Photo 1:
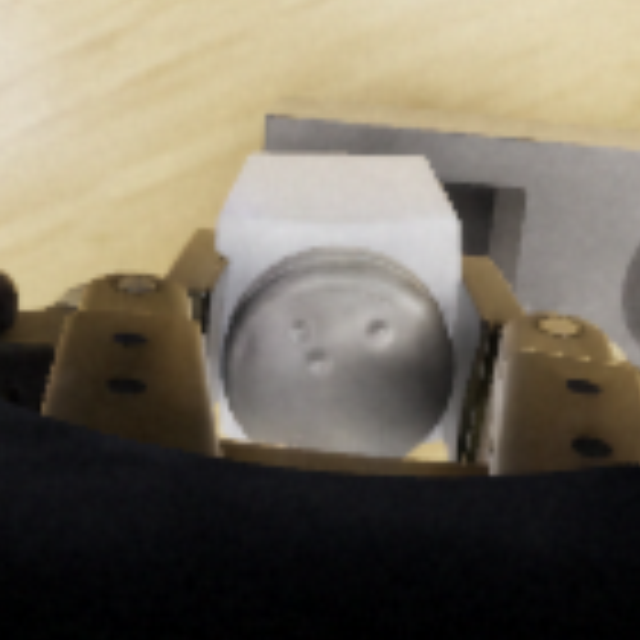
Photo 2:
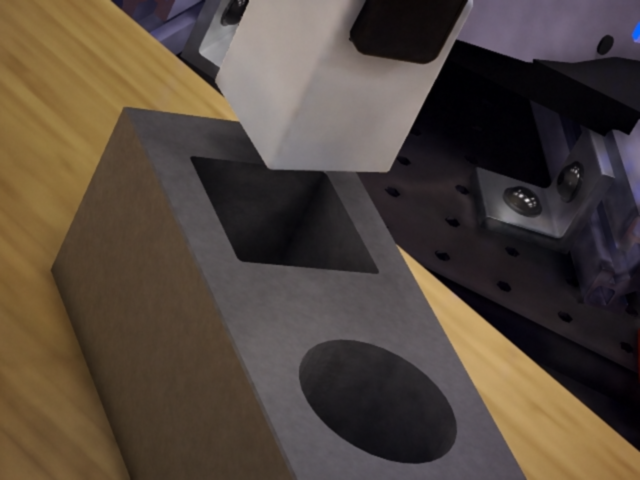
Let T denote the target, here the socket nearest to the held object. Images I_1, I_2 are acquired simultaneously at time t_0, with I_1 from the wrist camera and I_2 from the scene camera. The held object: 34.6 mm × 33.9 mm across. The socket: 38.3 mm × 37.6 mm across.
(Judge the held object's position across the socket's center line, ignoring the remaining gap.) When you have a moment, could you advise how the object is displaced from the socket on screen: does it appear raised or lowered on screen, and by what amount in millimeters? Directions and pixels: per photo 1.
Raised, 8.9 mm
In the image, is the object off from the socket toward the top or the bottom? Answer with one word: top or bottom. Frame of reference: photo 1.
top
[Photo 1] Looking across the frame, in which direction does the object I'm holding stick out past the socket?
To the left.
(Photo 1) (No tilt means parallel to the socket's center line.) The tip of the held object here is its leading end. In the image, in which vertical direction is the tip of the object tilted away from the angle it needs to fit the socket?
Up
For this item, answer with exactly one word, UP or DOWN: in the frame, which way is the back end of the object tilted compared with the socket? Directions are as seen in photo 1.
DOWN
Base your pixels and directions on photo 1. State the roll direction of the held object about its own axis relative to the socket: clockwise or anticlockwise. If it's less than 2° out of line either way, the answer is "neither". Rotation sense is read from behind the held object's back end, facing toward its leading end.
anticlockwise
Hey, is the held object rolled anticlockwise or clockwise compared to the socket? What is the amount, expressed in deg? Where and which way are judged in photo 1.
5° anticlockwise
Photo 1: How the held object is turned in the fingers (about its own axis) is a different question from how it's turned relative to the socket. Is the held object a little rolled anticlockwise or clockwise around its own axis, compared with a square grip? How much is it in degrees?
6° anticlockwise
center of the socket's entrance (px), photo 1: (427, 271)
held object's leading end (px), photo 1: (335, 242)
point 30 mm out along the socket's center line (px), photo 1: (443, 313)
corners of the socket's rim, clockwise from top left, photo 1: (346, 171), (527, 188), (503, 363), (328, 350)
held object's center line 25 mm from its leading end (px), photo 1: (336, 281)
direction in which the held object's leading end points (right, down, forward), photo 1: [-0.01, -0.16, 0.99]
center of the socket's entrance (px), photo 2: (284, 214)
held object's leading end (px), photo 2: (301, 127)
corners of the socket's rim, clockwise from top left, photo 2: (188, 155), (325, 171), (380, 274), (238, 261)
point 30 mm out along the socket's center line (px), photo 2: (335, 115)
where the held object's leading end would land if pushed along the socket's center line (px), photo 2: (282, 164)
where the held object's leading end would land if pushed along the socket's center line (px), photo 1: (335, 229)
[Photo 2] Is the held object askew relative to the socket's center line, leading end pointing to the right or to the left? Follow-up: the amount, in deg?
2° right
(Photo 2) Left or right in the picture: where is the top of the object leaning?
Left
